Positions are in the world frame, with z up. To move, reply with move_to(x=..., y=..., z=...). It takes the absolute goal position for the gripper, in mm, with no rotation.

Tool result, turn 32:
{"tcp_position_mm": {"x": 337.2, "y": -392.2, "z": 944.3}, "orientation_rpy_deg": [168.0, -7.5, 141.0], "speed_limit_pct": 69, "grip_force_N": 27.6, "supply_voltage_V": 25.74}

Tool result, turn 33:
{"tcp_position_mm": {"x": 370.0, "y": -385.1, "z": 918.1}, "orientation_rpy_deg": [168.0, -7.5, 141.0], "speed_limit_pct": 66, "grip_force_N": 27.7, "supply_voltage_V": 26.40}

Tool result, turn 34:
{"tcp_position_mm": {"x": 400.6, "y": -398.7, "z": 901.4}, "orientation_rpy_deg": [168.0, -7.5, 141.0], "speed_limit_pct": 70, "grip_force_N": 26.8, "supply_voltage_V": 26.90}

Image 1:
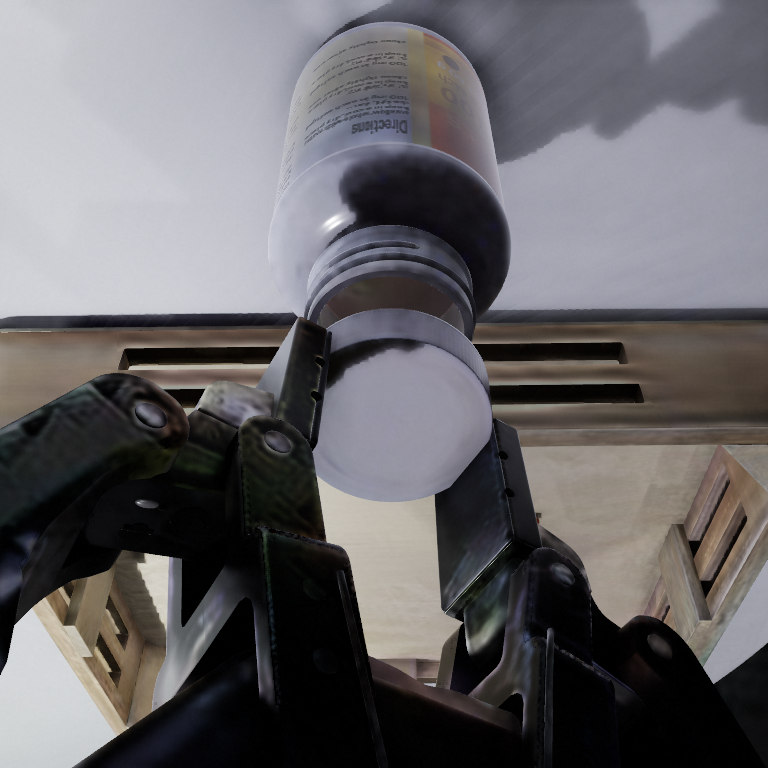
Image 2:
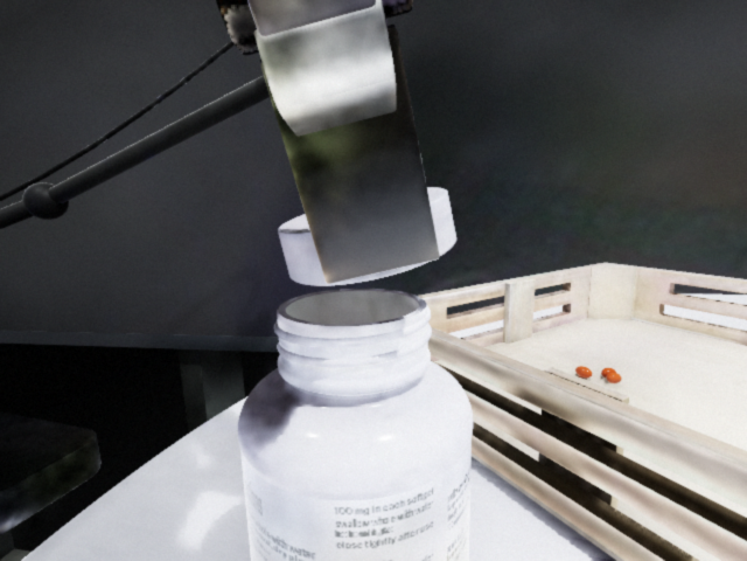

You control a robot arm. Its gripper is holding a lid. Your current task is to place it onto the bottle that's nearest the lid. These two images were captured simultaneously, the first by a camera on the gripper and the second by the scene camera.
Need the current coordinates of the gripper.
{"x": 400.6, "y": -398.7, "z": 901.4}

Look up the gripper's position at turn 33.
{"x": 370.0, "y": -385.1, "z": 918.1}
